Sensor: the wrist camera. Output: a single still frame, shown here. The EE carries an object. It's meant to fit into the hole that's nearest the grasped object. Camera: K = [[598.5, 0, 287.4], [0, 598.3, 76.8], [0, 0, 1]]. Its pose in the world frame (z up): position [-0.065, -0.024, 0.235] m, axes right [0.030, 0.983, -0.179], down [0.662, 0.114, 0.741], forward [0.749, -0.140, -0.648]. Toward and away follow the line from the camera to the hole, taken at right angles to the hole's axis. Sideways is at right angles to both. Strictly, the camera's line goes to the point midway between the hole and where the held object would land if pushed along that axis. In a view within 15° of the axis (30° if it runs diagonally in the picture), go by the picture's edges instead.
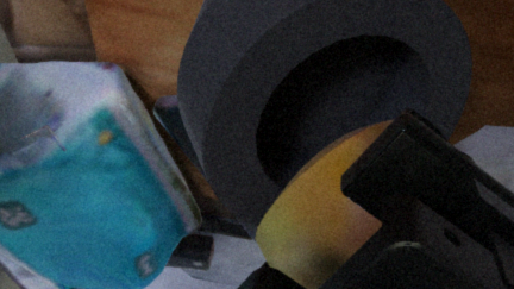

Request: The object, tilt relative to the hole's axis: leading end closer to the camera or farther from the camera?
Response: closer
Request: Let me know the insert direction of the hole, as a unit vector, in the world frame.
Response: [0.23, -0.54, -0.81]
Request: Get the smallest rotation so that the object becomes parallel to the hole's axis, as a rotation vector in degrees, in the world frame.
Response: [13, -14, 13]
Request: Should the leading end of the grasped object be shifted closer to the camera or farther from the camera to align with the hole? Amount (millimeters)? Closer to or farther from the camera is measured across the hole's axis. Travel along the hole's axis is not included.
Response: closer, 4.5 mm
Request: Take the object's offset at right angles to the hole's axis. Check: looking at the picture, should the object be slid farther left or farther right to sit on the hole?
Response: Farther right
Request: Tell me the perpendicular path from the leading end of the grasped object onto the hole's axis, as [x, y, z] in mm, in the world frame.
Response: [-10.2, 10.1, -9.6]
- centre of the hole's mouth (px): [347, 121]
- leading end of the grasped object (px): [326, 176]
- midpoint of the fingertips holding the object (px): [350, 199]
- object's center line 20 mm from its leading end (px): [366, 222]
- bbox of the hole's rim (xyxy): [255, 35, 430, 196]
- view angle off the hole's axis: 46°
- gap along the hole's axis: 10.5 mm
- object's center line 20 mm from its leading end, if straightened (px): [354, 218]
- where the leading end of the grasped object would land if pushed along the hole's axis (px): [313, 157]
